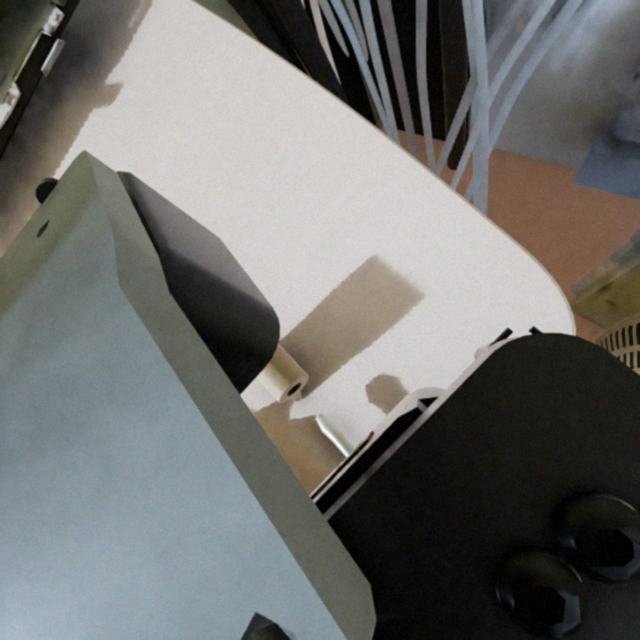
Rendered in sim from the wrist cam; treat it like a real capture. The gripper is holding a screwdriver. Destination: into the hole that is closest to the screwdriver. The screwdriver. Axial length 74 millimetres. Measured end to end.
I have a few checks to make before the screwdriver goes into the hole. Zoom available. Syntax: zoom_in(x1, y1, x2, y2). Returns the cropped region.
zoom_in(280, 380, 380, 480)
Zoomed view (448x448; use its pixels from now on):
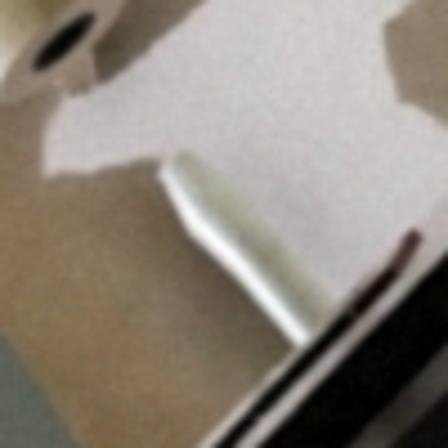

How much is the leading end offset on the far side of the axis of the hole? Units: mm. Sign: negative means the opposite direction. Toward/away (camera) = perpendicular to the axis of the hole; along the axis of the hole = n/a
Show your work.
Leading end at [173, 162], hole at [64, 42]
Gap along the axis ≈ 11.6 mm
Pushed straight in, it lands at [80, 59]
Its miss has a component of 23.8 px away from the camera
Scale that way ≈ 3.33 px/mm
Offset = 23.8 / 3.33 = 7.1 mm
Final answer: +7.1
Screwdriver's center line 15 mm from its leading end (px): [300, 305]
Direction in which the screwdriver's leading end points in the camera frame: [-0.66, -0.65, 0.36]
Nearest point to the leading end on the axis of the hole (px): [161, 149]
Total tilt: 1°
